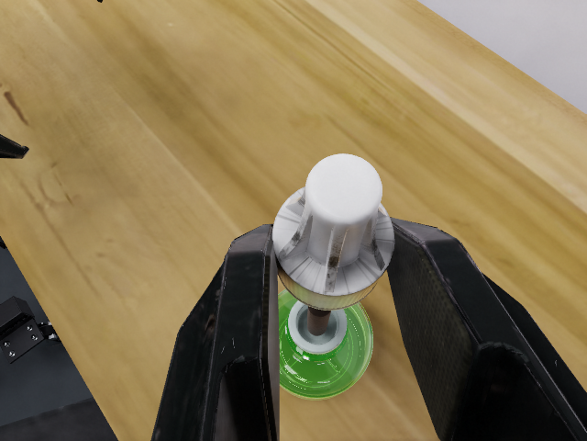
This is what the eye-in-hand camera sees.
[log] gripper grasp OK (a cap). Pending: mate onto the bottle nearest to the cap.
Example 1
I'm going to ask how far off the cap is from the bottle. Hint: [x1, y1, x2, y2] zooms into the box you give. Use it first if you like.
[250, 180, 410, 340]
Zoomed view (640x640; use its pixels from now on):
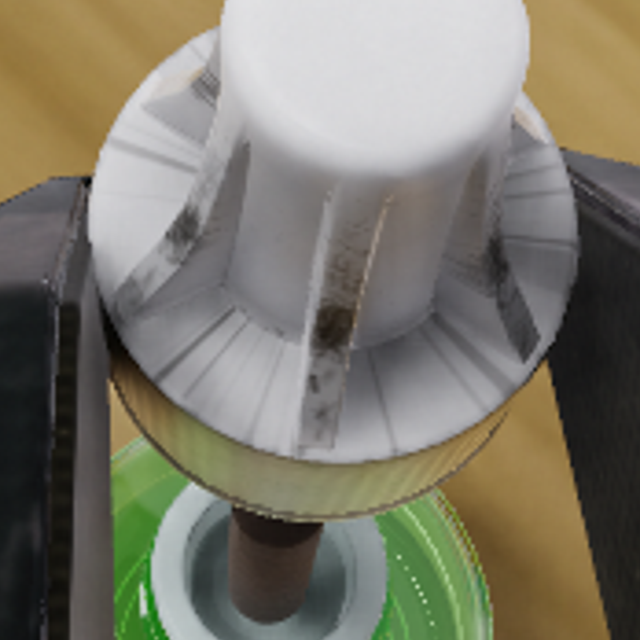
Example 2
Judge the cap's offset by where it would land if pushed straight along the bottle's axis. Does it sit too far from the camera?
Yes.
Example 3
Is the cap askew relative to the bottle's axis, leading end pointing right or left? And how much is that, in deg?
left, 1°
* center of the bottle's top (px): [279, 498]
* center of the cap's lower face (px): [313, 304]
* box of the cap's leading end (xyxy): [97, 106, 529, 522]
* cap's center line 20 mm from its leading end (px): [336, 202]
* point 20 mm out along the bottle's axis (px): [291, 417]
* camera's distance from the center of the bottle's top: 12.2 cm
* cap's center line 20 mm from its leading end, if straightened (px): [332, 177]
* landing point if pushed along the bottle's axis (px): [302, 373]
